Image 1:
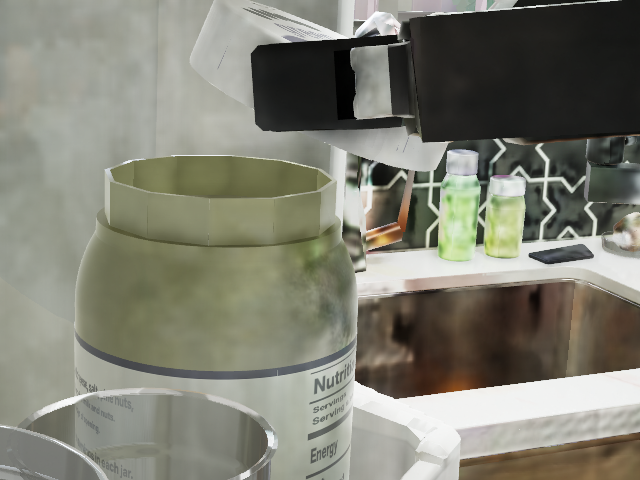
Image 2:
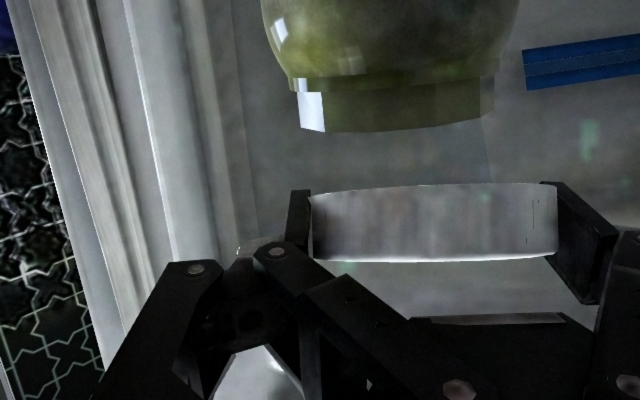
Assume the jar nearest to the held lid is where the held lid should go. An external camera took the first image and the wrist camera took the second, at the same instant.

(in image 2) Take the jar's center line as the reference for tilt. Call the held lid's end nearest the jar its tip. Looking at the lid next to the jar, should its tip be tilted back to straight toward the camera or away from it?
Its tip should be tilted back toward the camera.
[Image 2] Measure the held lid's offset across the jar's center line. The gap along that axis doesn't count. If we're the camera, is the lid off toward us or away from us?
toward us
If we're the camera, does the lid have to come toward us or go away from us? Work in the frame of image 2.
away from us
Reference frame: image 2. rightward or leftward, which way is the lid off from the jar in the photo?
rightward
